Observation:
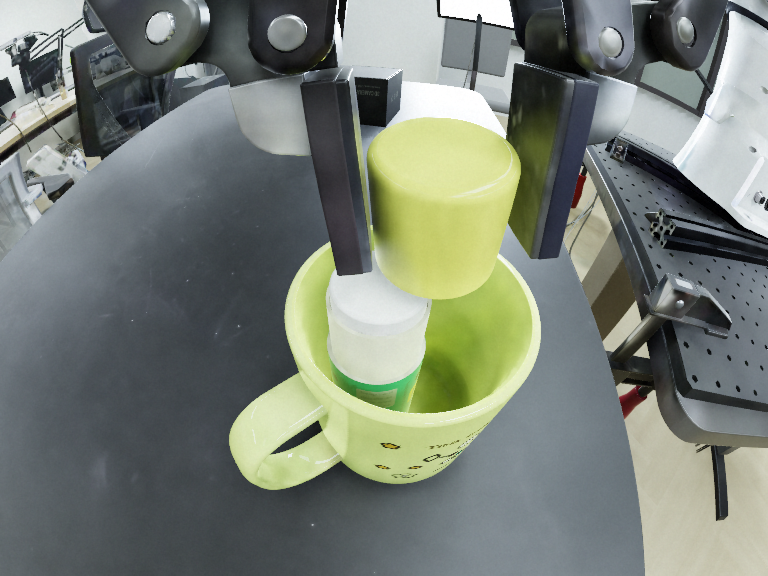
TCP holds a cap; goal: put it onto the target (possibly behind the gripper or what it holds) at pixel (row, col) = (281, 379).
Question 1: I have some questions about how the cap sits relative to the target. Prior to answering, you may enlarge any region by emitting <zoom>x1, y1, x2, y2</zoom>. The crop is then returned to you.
<zoom>150, 70, 510, 430</zoom>
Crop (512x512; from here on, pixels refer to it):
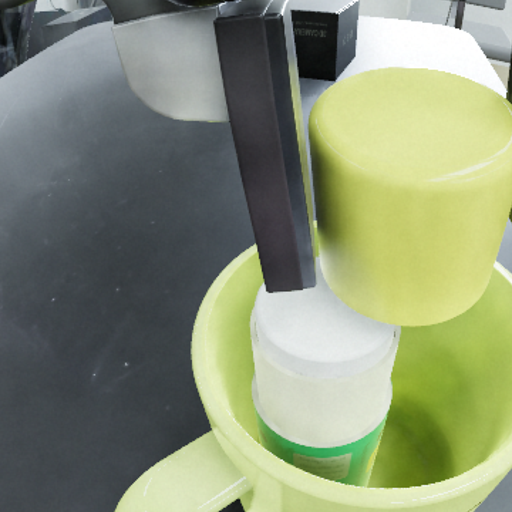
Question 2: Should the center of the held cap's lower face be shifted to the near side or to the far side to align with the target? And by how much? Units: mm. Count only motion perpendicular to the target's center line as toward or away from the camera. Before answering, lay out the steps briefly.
Lower end at [406, 254], target at [326, 301]
Gap along the axis ≈ 4.9 mm
Pushed straight on, it lands at [402, 274]
Its miss has a component of 36.4 px to the far side
Scale that way ≈ 3.92 px/mm
Offset = 36.4 / 3.92 = 9.3 mm
=> 9.3 mm to the near side
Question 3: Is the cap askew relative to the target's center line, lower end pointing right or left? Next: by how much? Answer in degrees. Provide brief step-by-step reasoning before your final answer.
Lower end at [406, 254]
20 mm back along its center line: [415, 164]
If it were straight, that would be at [424, 155]
The difference has a component of 9.6 px left
At about 6.66 px/mm, that's 9.6 / 6.66 = 1.4 mm
Its rear end leans asin(1.4 / 20) = 4° that way, so its lower end points right
=> 4° right
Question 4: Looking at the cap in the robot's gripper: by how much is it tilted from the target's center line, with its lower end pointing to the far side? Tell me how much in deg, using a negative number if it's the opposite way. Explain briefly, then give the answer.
If it were straight, the cap would be seen about 51° from end-on
It's seen about 42° from end-on
Its rear end leans 51 - 42 = 9° to the near side, so its lower end points to the far side
=> 9
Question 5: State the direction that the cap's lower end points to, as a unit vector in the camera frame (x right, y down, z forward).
[0.05, 0.58, 0.82]
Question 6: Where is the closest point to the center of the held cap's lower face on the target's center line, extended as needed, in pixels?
[327, 280]
